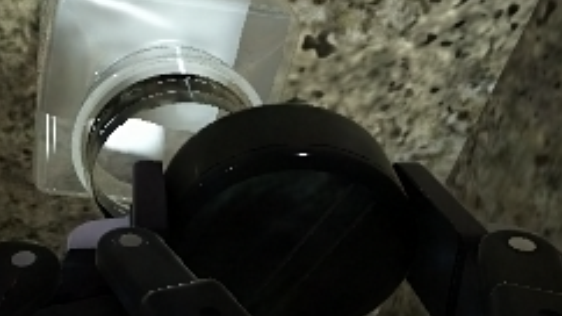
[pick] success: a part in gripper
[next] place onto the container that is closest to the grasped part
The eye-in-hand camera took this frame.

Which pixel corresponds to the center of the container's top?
[179, 178]

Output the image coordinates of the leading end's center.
[273, 200]

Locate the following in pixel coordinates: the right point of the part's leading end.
[391, 171]

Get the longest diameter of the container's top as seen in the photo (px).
186

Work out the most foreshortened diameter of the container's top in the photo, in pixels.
148

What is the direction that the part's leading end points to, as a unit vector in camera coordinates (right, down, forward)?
[0.04, -0.54, 0.84]

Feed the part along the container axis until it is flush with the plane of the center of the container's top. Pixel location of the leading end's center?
[254, 157]
